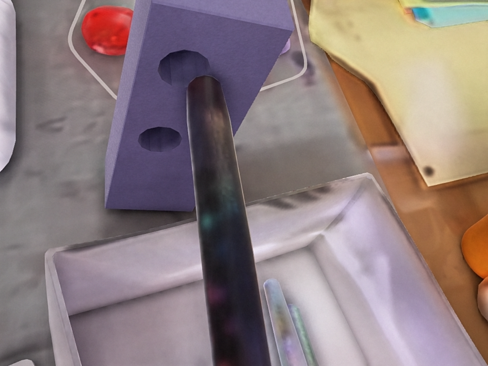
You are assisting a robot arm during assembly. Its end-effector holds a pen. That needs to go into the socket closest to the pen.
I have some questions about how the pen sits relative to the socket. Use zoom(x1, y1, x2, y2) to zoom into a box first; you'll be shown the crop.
zoom(90, 0, 310, 220)
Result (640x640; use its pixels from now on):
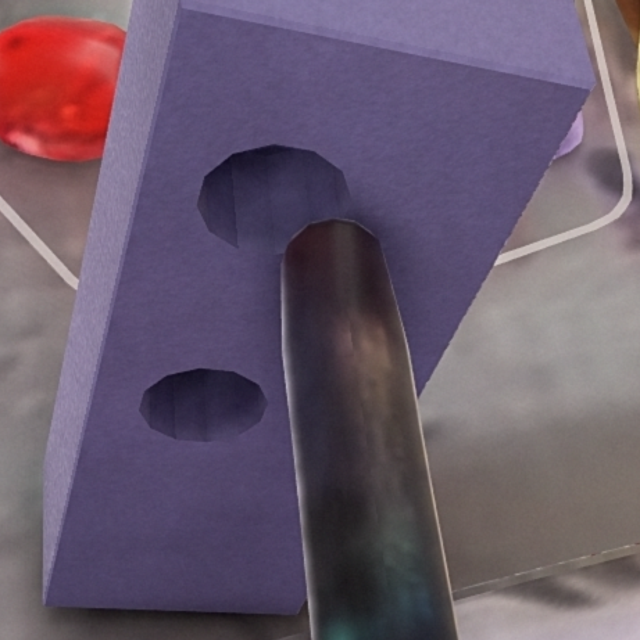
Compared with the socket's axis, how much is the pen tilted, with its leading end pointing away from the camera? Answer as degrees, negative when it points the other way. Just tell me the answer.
0
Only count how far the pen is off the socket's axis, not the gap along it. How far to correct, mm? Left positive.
4.7 mm
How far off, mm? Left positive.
-4.7 mm
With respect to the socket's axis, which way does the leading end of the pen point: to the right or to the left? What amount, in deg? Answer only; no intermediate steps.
0 deg
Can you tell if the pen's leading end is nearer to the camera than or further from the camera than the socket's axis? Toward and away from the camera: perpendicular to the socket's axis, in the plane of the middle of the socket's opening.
further
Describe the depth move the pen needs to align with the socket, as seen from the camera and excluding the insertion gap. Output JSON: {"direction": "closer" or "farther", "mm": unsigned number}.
{"direction": "closer", "mm": 4.5}
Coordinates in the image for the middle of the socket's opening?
(274, 202)
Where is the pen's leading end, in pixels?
(330, 240)
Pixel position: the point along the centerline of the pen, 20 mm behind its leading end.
(353, 411)
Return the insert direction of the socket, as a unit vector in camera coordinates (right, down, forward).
[-0.14, -0.86, 0.49]
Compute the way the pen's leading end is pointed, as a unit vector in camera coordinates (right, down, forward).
[-0.15, -0.86, 0.49]
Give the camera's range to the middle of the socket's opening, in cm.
12.8 cm
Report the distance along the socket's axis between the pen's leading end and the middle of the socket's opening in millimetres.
1.2 mm
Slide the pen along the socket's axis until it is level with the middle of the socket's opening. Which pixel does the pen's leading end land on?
(329, 230)
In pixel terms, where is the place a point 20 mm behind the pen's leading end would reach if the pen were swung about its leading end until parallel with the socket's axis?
(352, 412)
